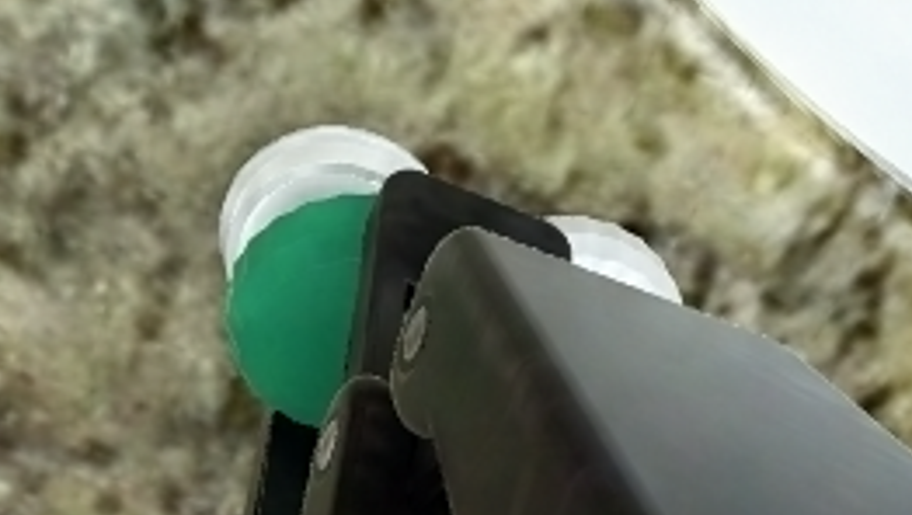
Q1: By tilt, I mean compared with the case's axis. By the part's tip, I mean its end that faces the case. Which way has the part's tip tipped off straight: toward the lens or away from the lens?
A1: Toward the lens, by 18°.
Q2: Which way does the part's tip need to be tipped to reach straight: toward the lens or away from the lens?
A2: Away from the lens, by 18°.
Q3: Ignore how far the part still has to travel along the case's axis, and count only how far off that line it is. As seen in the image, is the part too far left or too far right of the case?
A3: Too far right
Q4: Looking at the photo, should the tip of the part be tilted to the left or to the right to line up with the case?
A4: To the right.
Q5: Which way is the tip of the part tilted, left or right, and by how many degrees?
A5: Left, 3 degrees
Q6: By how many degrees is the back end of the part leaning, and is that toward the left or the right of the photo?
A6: 3°, toward the right.
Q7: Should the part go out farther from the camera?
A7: Yes
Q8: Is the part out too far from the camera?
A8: No
